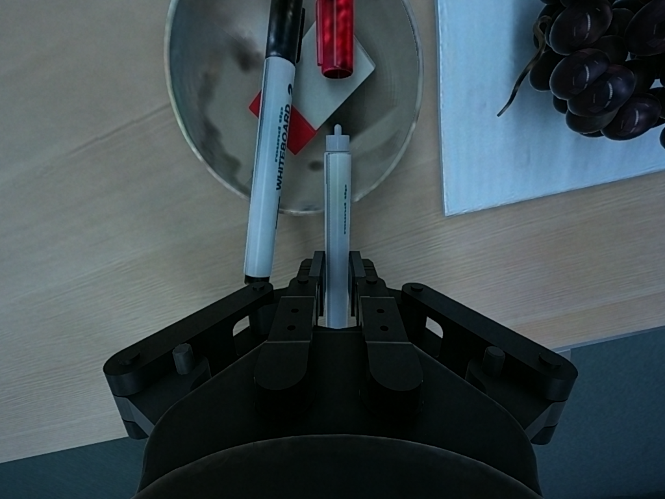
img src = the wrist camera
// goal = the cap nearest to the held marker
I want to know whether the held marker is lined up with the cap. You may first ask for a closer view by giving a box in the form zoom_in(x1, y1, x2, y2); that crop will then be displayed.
zoom_in(210, 50, 430, 270)
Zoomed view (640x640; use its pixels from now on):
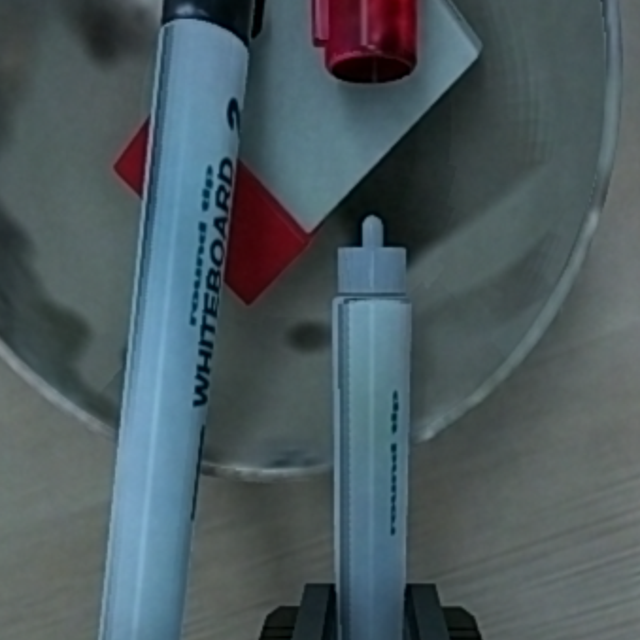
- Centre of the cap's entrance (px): [370, 70]
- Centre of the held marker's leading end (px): [372, 215]
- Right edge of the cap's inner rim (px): [410, 69]
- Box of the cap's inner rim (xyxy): [331, 56, 409, 83]
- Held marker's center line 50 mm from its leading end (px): [370, 507]
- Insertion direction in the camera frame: [-0.01, -0.96, -0.28]
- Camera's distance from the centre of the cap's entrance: 15.0 cm
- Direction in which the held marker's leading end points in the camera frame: [0.00, -0.94, -0.35]
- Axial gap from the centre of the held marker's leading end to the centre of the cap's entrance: 22 mm
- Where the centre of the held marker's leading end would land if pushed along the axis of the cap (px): [371, 66]
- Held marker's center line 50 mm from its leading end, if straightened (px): [374, 511]
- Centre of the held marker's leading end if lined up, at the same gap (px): [371, 218]
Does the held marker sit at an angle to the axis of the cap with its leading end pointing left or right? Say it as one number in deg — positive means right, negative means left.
+1
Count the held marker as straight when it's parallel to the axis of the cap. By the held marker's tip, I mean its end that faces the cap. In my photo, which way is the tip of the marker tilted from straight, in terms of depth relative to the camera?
Toward the camera
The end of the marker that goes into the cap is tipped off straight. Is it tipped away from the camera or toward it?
toward
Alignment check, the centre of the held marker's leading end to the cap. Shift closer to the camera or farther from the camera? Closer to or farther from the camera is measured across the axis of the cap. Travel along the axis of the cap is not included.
Farther
